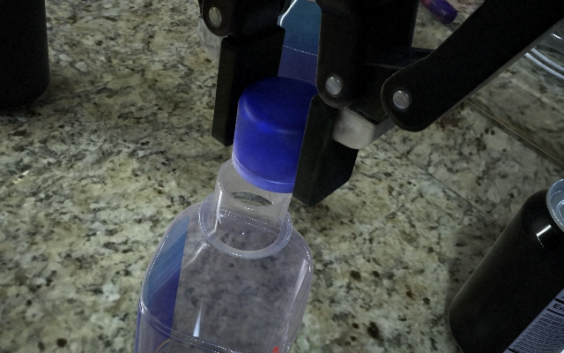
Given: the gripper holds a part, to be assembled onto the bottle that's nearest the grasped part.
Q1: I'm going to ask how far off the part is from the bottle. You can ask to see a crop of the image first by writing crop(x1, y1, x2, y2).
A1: crop(170, 80, 360, 270)
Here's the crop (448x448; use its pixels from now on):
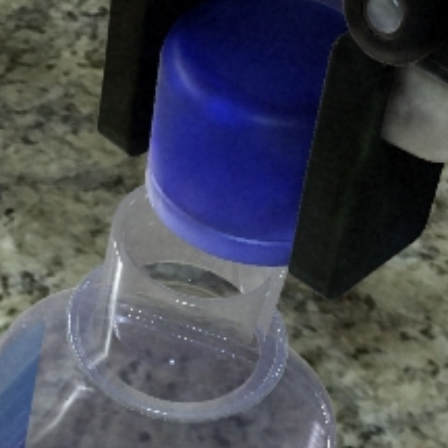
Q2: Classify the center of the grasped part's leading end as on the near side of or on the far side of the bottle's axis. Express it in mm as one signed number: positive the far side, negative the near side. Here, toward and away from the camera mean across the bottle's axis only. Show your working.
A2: Leading end at (257, 188), bottle at (202, 239)
Gap along the axis ≈ 7.7 mm
Pushed straight on, it lands at (246, 228)
Its miss has a component of 22.4 px to the far side
Scale that way ≈ 5.03 px/mm
Offset = 22.4 / 5.03 = 4.5 mm
Answer: 4.5
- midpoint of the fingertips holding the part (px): (258, 191)
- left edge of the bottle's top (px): (112, 214)
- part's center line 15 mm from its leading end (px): (272, 101)
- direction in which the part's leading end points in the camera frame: [-0.13, 0.73, 0.67]
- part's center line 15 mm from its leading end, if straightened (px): (281, 105)
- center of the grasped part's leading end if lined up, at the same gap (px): (212, 199)
